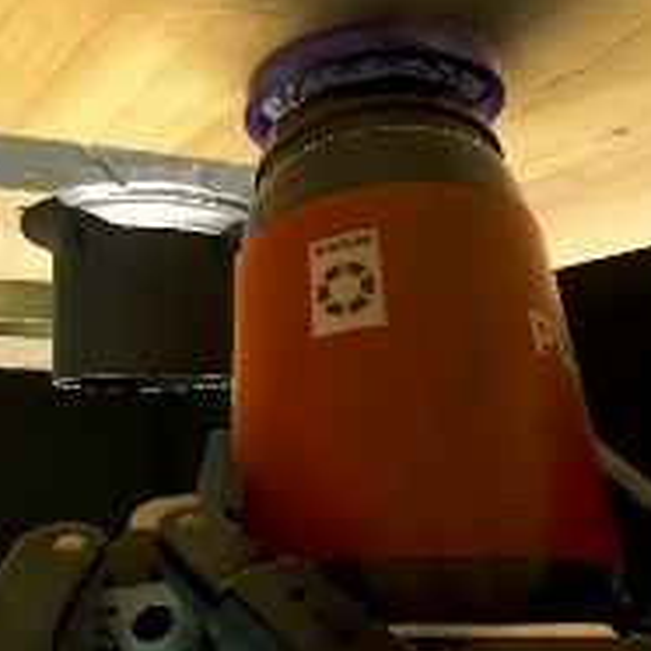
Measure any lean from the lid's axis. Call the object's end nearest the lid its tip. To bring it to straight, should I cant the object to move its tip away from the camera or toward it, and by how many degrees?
Tip toward the camera, 17°
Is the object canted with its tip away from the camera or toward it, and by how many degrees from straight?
Tip away from the camera, 17°
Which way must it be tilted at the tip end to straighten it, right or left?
right
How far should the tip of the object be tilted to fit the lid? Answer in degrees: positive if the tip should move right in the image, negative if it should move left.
+2°
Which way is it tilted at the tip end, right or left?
left
